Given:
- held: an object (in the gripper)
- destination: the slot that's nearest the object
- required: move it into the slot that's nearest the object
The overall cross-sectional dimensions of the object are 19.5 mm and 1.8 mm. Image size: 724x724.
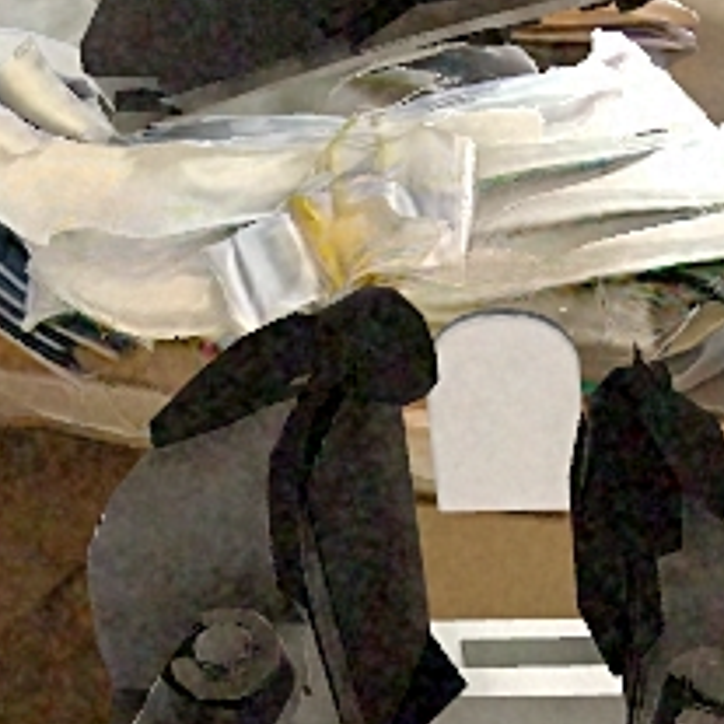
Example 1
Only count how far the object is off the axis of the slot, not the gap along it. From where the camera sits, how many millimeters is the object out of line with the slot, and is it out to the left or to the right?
1 mm, to the right

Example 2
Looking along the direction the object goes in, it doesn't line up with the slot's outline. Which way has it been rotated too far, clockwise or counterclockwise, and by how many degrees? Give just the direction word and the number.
counterclockwise 4

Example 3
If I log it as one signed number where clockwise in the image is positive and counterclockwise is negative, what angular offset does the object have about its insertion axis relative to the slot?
-4°

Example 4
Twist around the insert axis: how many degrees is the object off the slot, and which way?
4°, counterclockwise

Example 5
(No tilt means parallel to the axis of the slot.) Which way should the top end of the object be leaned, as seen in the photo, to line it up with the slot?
Left

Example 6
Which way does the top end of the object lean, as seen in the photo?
Right

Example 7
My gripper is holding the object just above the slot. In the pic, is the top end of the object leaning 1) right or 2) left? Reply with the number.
1

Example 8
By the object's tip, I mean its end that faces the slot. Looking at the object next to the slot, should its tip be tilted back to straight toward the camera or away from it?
Its tip should be tilted back toward the camera.

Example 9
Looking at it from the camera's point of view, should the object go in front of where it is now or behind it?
front
